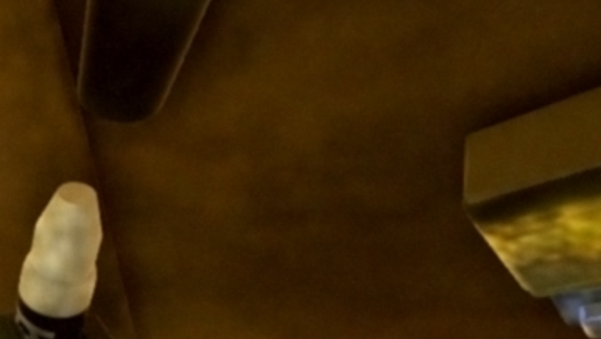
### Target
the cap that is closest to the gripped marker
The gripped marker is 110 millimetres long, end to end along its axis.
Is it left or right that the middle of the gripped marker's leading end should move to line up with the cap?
right
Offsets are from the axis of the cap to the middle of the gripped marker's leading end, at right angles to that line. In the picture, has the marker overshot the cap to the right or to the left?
It has overshot to the left.
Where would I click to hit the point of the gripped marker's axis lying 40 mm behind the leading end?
x=47, y=323
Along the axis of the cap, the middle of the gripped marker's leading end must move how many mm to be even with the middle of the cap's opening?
21 mm
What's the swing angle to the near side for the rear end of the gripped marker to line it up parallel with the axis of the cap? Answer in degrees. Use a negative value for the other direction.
-6
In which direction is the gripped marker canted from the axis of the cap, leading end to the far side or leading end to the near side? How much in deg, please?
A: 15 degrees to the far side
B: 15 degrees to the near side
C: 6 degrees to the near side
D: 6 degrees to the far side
D
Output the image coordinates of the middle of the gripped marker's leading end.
x=77, y=193
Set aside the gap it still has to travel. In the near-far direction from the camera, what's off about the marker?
It's too near the camera.
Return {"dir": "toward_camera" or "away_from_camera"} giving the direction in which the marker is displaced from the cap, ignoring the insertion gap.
{"dir": "toward_camera"}
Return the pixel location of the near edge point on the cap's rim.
x=113, y=120
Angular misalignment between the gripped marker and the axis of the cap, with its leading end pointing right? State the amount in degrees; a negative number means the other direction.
-1
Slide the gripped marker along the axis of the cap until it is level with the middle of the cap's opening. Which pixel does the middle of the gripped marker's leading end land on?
x=99, y=103
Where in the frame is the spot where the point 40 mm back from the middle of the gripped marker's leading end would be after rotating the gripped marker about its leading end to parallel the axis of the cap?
x=47, y=310
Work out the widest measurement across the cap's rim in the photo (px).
83 px
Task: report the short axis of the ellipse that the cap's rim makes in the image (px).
46 px
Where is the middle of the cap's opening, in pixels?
x=119, y=96
